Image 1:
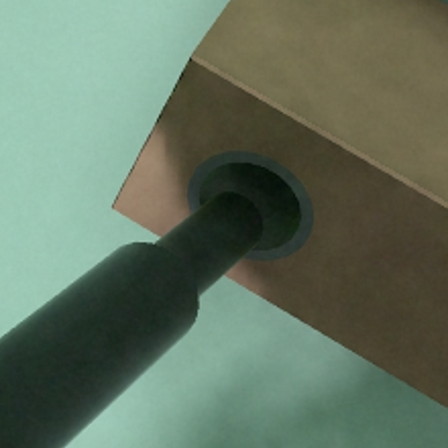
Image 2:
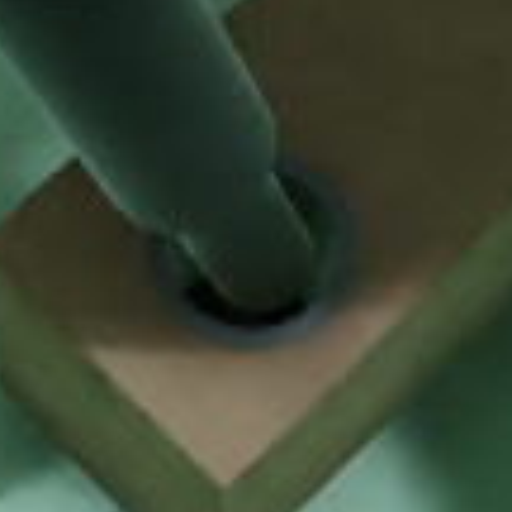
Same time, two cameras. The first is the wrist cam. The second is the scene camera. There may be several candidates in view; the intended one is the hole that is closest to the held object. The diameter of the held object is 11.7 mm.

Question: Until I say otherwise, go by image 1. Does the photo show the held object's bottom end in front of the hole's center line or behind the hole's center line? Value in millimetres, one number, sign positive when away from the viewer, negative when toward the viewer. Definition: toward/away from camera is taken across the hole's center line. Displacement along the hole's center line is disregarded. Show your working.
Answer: Image 1: leading end at [235, 220], hole at [249, 207]
Image 2: leading end at [264, 263], hole at [251, 246]
Let g be the gap along the axis, d the offset away from image 1's camera, and s the offset to the right in image 1
s ≈ -0.7 mm
In image 1 it looks 2.2 mm out along the axis: 0.64 g + 0.77 d = 2.2
In image 2 it looks -1.1 mm out along the axis: 0.33 g - 0.56 d + 0.76 s = -1.1
Solving: g = 1.3 mm, d = 1.8 mm
Answer: 1.8
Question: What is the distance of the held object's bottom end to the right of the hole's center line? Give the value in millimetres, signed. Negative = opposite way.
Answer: -0.7
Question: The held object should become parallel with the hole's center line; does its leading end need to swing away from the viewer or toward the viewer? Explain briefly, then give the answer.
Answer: Leading end at [235, 220]
30 mm back along its center line: [119, 317]
If it were straight, that would be at [141, 381]
The difference has a component of 37.5 px toward the viewer
At about 6.59 px/mm, that's 37.5 / 6.59 = 5.7 mm
Its tail end leans asin(5.7 / 30) = 11° that way, so its leading end points away from the viewer
Answer: toward
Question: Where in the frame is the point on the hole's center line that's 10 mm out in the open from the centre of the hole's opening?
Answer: [221, 256]
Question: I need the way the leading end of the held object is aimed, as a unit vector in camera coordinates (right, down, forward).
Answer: [0.52, -0.38, 0.77]
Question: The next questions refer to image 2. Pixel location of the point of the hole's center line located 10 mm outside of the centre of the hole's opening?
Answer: [257, 199]
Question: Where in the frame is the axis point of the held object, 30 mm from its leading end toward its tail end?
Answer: [162, 110]
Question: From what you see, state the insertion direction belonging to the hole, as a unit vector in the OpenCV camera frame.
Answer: [-0.03, 0.26, 0.97]
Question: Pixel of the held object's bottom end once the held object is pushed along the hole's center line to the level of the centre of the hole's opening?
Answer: [263, 269]
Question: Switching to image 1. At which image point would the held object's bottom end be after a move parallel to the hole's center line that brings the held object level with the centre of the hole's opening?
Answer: [238, 214]
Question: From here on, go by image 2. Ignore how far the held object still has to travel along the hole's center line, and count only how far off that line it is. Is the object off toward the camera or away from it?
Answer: toward
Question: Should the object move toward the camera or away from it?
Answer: away
